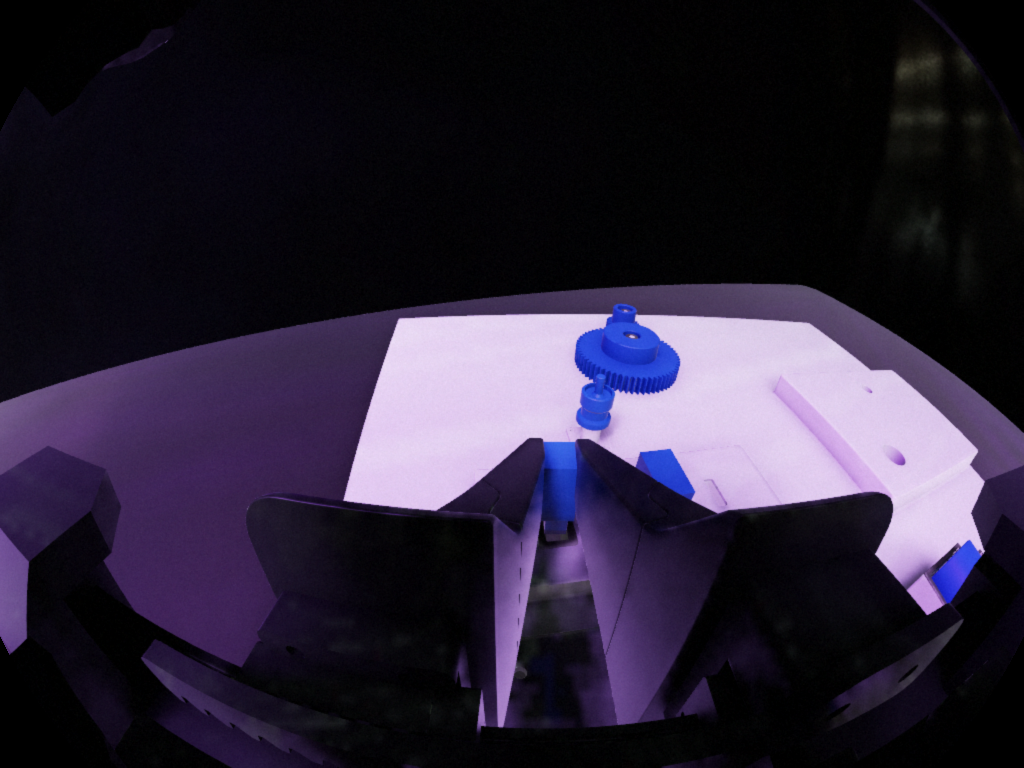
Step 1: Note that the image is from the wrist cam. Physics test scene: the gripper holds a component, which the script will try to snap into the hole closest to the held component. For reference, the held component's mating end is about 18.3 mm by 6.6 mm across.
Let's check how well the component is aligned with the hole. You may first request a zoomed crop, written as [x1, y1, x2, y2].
[440, 430, 610, 600]
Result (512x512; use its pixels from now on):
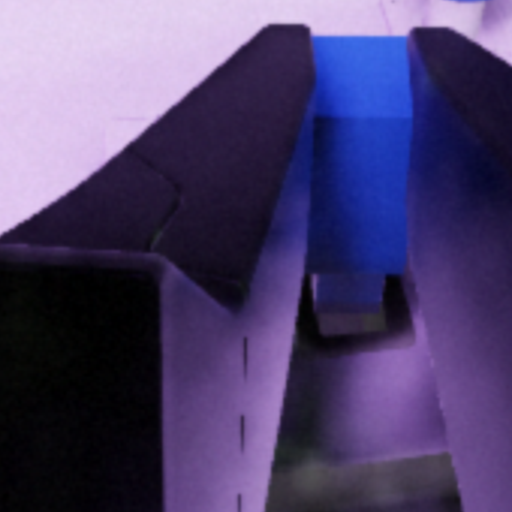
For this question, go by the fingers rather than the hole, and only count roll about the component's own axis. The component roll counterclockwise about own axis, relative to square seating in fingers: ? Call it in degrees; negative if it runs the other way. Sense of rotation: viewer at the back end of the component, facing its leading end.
1
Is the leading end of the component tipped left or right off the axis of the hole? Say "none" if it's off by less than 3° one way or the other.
none
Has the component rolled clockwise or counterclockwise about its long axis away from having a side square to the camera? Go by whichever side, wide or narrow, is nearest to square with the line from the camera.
counterclockwise
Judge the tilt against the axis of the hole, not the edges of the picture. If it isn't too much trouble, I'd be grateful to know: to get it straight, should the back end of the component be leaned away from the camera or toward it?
Away
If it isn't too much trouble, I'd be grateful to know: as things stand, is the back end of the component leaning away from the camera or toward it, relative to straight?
Toward
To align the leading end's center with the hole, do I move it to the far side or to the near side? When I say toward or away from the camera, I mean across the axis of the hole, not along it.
far side
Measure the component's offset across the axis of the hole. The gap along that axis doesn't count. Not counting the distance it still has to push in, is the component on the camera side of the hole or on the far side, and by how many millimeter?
On the camera side, 2.0 mm.
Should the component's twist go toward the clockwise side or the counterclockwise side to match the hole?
counterclockwise
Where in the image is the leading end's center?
(343, 239)
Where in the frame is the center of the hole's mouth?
(339, 261)
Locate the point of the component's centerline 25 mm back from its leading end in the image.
(362, 83)
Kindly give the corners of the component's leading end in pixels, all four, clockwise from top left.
(310, 170), (369, 171), (378, 314), (313, 314)
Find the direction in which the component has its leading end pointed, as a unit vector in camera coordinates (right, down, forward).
[0.01, 0.79, 0.61]
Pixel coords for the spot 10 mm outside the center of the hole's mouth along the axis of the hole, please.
(349, 203)
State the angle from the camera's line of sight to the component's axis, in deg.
34°
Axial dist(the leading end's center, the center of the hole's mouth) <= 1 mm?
no
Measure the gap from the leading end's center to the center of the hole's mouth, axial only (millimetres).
6.3 mm
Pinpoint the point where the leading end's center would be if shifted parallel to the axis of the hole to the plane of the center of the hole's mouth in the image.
(337, 275)
